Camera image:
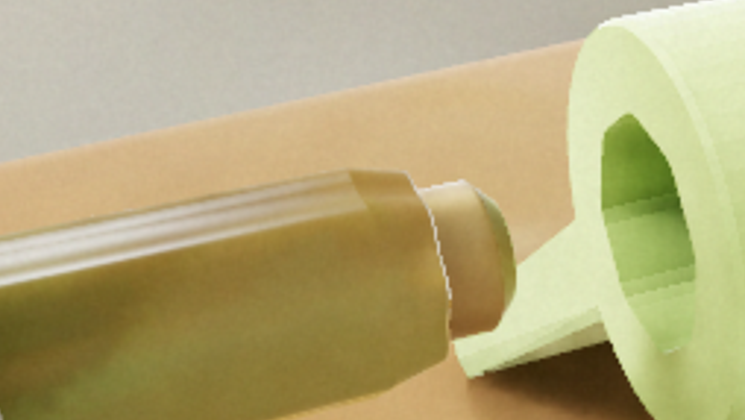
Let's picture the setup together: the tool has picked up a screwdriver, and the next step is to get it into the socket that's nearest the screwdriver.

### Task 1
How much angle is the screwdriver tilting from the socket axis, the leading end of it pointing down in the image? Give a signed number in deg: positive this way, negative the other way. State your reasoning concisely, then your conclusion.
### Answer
Leading end at [497, 250]
20 mm back along its center line: [193, 320]
If it were straight, that would be at [192, 324]
The difference has a component of 3.2 px up in the image
At about 16.31 px/mm, that's 3.2 / 16.31 = 0.2 mm
Its rear end leans asin(0.2 / 20) = 1° that way, so its leading end points down in the image
So: 1
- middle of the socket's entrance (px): [646, 233]
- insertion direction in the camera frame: [0.90, -0.16, 0.41]
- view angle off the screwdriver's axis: 73 degrees
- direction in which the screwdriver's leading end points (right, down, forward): [0.89, -0.14, 0.43]
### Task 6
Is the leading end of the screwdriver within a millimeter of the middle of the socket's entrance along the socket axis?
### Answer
no
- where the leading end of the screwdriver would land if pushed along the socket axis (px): [647, 214]
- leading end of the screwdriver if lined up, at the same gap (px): [497, 269]
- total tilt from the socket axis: 1 degree
